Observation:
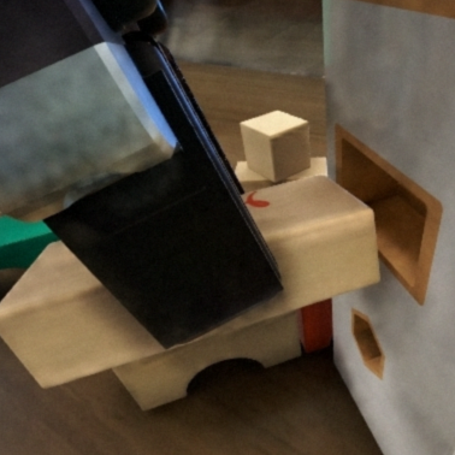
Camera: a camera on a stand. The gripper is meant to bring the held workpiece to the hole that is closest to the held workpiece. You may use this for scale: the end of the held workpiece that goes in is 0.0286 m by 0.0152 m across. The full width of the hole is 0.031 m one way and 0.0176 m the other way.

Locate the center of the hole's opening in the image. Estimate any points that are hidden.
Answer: (375, 207)
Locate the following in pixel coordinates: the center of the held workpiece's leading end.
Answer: (349, 222)
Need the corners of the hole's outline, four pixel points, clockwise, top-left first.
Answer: (341, 136), (428, 205), (413, 289), (342, 208)
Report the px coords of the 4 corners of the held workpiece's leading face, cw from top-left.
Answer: (323, 172), (375, 208), (382, 283), (332, 231)
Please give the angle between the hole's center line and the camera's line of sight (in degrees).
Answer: 64
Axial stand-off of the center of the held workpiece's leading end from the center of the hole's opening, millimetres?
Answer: 3 mm
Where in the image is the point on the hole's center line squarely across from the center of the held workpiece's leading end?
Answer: (359, 211)
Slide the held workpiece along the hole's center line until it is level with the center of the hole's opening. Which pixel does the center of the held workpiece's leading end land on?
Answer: (364, 218)
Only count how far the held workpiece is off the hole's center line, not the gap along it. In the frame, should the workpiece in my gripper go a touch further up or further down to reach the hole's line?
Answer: up
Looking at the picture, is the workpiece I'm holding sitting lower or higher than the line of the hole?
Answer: lower
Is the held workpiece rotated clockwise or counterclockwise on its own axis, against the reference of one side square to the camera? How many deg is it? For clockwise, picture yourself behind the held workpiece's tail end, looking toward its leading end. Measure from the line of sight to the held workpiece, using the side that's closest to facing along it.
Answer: 24° clockwise
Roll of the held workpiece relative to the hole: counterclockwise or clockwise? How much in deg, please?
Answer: 12° counterclockwise
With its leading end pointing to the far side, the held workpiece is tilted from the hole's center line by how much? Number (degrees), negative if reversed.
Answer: -5
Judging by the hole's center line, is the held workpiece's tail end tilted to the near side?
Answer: no
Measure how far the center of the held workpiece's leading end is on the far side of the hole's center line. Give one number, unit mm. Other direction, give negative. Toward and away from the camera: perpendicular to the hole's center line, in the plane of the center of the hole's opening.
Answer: 6
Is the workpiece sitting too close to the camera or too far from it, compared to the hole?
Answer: Too far
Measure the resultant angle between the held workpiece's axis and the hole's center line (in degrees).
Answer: 5
